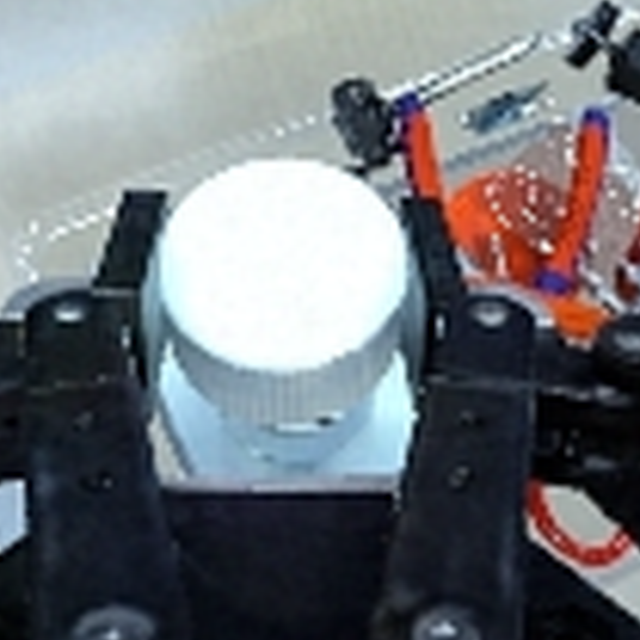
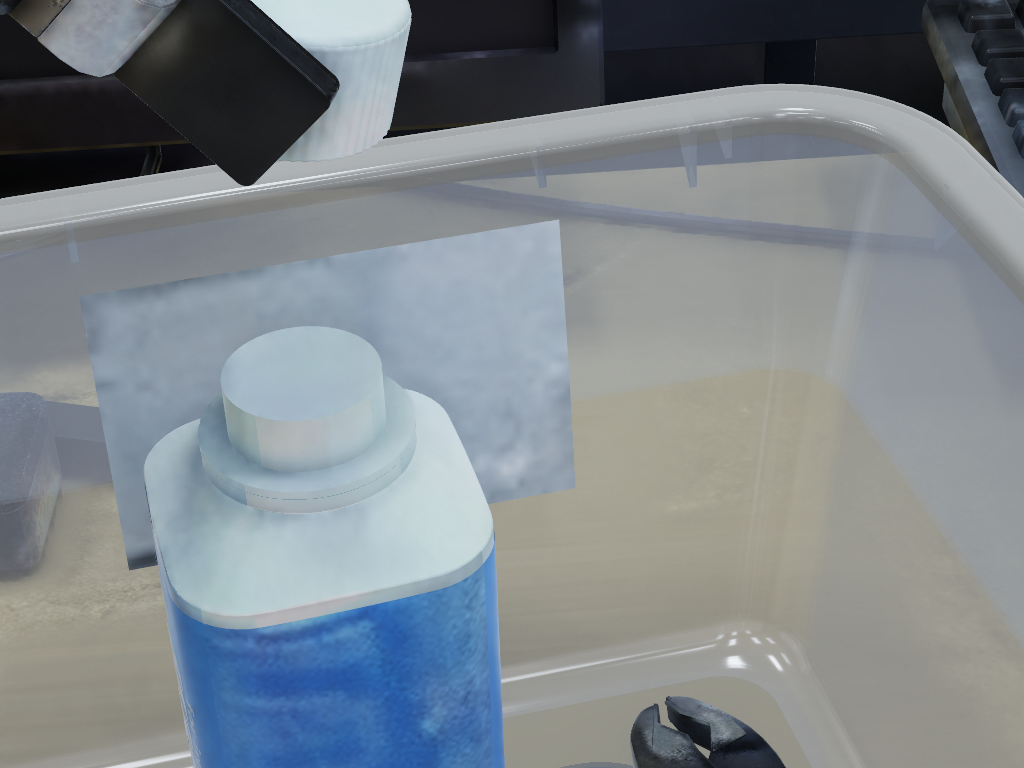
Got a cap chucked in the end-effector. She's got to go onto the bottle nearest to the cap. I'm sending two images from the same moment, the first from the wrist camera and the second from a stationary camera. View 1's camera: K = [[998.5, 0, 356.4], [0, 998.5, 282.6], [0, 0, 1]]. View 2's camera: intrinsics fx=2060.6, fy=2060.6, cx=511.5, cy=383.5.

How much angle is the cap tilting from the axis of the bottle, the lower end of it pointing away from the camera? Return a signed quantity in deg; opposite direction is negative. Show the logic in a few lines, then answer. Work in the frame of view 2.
Lower end at (267, 99)
10 mm back along its center line: (276, 43)
If it were straight, that would be at (260, 43)
The difference has a component of 0.1 px further from the camera
At about 2.86 px/mm, that's 0.1 / 2.86 = 0.0 mm
Its top leans asin(0.0 / 10) = 0° that way
So: 0

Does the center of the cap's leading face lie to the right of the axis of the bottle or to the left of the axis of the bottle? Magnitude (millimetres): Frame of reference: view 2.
Left, 0.6 mm

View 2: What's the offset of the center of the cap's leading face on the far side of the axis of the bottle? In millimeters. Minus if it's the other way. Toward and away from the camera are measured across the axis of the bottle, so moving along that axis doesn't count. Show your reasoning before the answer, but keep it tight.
View 2: lower end at (267, 99), bottle at (301, 372)
View 1: lower end at (285, 319), bottle at (299, 368)
Let g be the gap along the axis, d the offset away from view 2's camera, and s the offset to the right in view 2
s ≈ -0.6 mm
In view 2 it looks 44.4 mm out along the axis: 0.81 g + 0.58 d = 44.4
In view 1 it looks -4.6 mm across the axis (right is positive): -0.82 d - 0.57 s = -4.6
Solving: g = 50.5 mm, d = 6.0 mm
So: 6.0

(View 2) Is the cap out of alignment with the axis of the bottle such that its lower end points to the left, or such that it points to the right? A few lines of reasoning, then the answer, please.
Lower end at (267, 99)
10 mm back along its center line: (276, 43)
If it were straight, that would be at (260, 43)
The difference has a component of 15.9 px to the right
At about 6.33 px/mm, that's 15.9 / 6.33 = 2.5 mm
Its top leans asin(2.5 / 10) = 14° that way, so its lower end points to the left
So: Left

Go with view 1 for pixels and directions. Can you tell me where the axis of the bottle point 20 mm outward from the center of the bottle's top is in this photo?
(305, 347)

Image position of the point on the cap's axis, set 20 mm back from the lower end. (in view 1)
(282, 257)

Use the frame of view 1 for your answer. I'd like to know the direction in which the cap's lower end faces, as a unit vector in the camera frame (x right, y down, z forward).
[-0.03, 0.52, 0.86]

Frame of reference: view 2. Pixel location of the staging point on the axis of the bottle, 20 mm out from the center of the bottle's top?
(290, 275)

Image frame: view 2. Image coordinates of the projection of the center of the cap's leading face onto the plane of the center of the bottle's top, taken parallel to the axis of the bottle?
(295, 352)

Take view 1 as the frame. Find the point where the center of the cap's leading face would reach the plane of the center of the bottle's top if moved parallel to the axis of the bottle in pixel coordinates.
(273, 378)

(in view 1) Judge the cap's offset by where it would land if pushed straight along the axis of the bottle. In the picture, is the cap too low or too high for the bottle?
It's too low in the picture.
